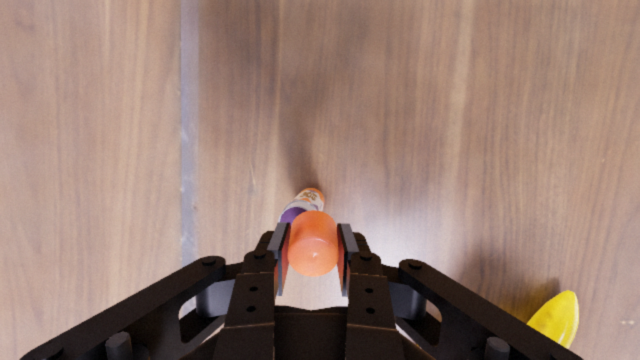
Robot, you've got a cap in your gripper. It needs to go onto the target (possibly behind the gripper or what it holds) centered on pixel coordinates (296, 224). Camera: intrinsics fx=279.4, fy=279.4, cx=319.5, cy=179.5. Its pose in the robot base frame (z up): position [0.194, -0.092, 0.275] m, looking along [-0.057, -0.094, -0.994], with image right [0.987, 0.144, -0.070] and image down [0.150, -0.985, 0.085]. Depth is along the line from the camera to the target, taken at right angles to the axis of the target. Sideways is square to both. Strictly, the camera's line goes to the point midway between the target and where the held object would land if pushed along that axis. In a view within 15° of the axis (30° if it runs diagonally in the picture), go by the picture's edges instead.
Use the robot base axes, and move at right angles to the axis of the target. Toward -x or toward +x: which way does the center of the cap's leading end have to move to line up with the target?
-x
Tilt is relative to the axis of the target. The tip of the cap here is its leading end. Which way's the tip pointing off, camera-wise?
Toward the camera.
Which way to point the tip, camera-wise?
Away from the camera.
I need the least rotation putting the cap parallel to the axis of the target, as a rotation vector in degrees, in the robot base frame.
[-19, -7, 0]
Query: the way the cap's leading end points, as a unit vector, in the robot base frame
[-0.11, 0.32, -0.94]
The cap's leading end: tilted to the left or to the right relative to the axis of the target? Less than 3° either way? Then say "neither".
Left
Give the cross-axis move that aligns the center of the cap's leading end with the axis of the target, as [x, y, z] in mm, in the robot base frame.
[-13.0, -3.1, 0.0]
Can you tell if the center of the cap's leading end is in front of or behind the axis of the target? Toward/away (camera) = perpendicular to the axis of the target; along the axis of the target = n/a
In front
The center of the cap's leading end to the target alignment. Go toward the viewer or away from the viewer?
Away
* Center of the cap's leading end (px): (313, 230)
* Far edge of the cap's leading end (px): (303, 246)
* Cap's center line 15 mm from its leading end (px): (313, 245)
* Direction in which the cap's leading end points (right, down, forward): [0.00, -0.41, 0.91]
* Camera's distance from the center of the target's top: 18.7 cm
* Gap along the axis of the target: 18.1 mm
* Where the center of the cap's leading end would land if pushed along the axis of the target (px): (316, 222)
